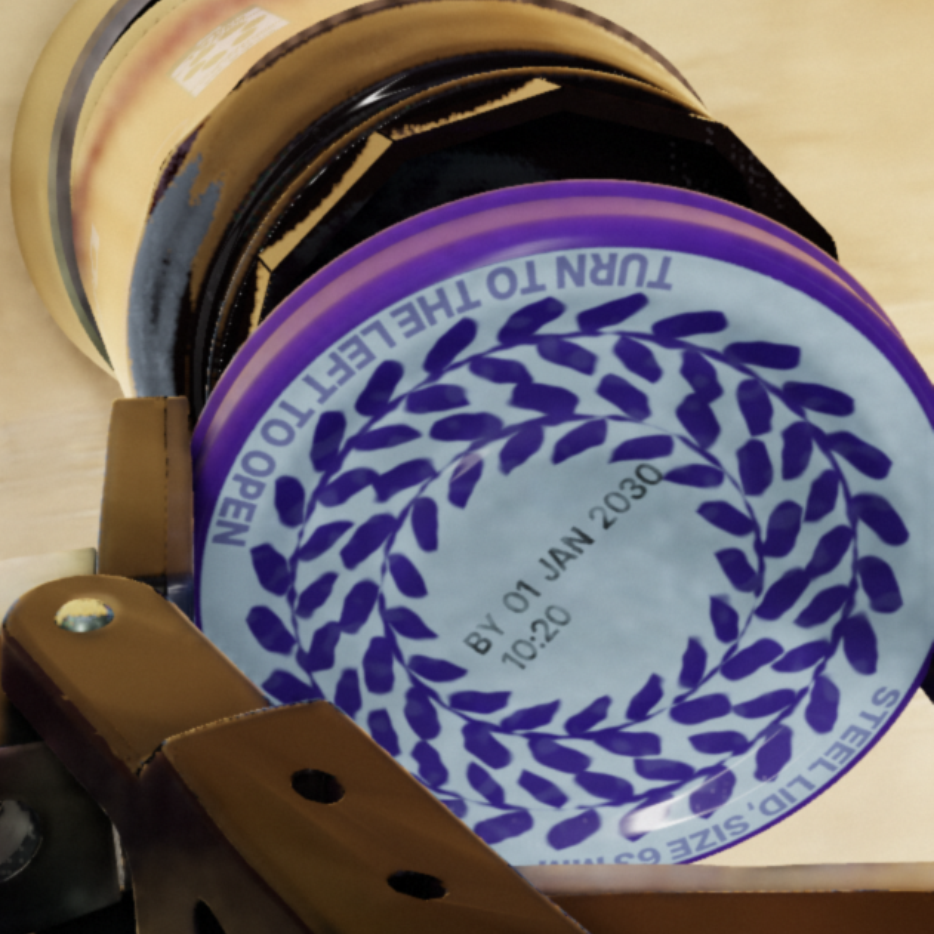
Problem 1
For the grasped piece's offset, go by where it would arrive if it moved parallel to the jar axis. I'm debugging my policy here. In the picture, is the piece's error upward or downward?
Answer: Downward

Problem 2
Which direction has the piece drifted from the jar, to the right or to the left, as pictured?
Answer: It has drifted to the left.

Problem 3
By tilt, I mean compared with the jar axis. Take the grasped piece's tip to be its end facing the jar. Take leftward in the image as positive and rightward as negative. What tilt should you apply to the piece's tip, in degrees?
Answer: 7°

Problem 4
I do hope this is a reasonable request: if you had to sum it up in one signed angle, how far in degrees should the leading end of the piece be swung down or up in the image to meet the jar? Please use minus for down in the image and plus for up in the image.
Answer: -10°

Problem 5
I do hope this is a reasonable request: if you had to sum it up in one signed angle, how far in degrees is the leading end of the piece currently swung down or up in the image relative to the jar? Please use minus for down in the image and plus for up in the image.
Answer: +10°

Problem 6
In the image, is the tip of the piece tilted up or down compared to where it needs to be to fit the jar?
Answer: up
